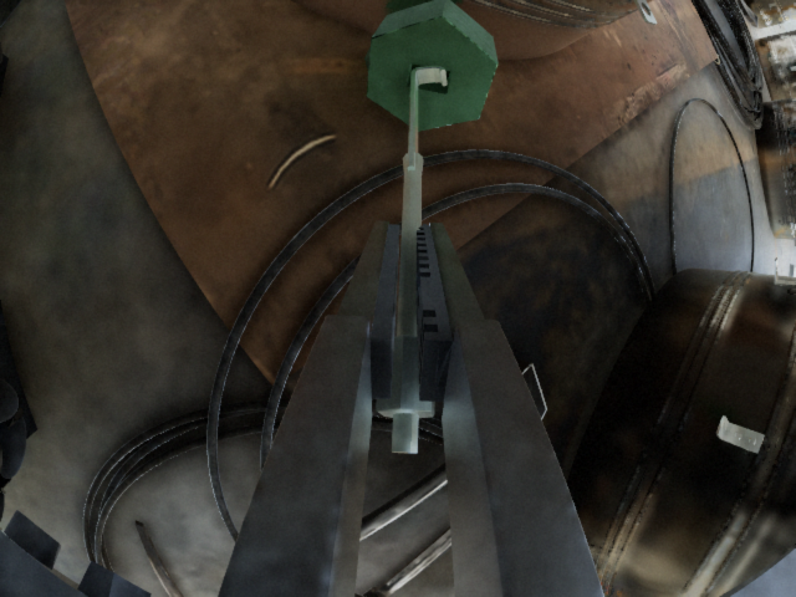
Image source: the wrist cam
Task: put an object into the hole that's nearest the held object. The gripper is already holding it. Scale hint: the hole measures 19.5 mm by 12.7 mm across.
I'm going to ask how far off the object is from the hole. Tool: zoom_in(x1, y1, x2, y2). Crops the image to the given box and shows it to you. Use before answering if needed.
zoom_in(360, 0, 500, 140)
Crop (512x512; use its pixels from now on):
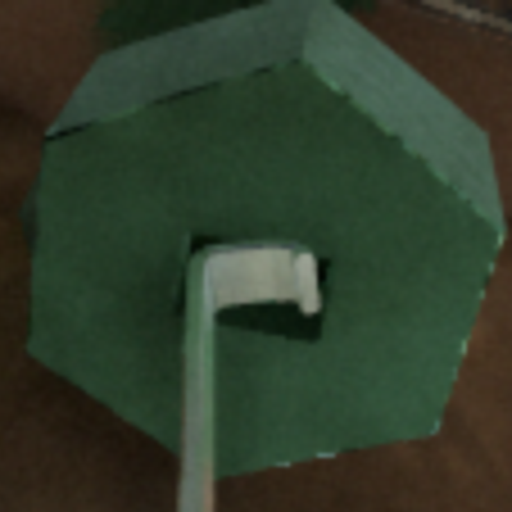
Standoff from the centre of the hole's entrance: 1.4 mm
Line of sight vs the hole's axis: 27°
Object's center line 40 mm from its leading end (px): (261, 435)
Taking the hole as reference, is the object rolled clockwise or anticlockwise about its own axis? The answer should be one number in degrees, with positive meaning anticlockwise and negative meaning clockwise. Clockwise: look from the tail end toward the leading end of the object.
17
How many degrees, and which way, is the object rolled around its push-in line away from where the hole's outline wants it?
17° counterclockwise.
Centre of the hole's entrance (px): (252, 288)
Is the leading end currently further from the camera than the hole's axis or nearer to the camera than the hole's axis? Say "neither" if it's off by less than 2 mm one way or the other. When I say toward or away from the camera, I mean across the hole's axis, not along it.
Nearer
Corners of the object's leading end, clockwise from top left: (198, 245), (297, 234), (305, 292), (208, 301)
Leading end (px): (252, 268)
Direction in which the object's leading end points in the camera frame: [0.04, -0.88, 0.47]
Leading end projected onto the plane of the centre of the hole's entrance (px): (253, 264)
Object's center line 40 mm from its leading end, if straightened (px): (218, 431)
